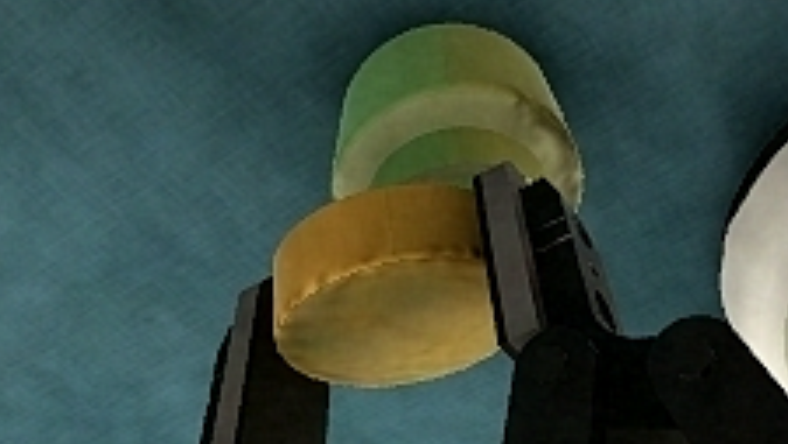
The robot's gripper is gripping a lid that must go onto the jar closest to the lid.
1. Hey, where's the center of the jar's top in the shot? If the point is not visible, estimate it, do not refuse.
(464, 244)
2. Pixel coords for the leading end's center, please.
(396, 257)
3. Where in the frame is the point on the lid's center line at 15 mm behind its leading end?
(408, 330)
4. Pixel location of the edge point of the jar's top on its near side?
(459, 162)
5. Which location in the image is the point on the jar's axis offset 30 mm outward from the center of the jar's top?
(480, 358)
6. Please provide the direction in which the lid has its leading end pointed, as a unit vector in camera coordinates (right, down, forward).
[-0.16, -0.68, 0.71]
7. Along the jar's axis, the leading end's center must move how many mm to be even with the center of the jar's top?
11.4 mm
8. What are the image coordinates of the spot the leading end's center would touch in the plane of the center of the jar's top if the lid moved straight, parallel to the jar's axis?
(395, 219)
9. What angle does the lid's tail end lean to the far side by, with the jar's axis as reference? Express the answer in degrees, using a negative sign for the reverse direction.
18
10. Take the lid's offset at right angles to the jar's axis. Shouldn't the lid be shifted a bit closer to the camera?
No
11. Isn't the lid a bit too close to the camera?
Yes
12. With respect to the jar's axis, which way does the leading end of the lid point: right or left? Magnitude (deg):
Left, 6 deg
